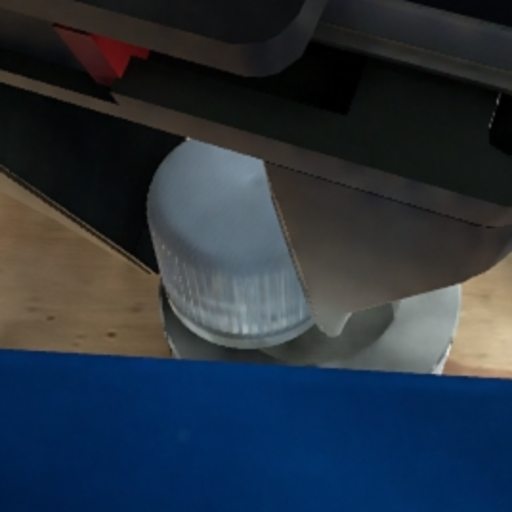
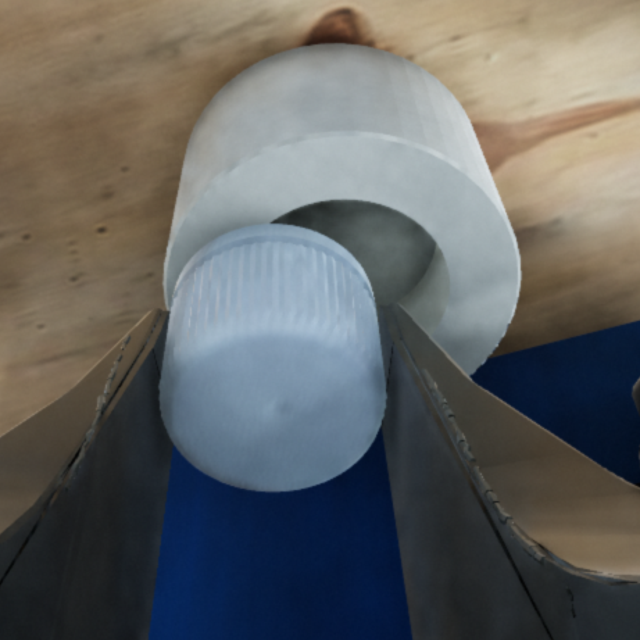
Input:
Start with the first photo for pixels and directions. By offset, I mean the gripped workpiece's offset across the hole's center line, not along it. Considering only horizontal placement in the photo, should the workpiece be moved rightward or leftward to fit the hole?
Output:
It should be moved rightward.
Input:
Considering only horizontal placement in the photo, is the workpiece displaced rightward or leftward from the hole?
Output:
It's displaced leftward.
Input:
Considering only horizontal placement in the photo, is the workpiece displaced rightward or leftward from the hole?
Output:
It's displaced leftward.
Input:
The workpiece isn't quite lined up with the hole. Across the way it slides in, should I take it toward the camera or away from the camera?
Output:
toward
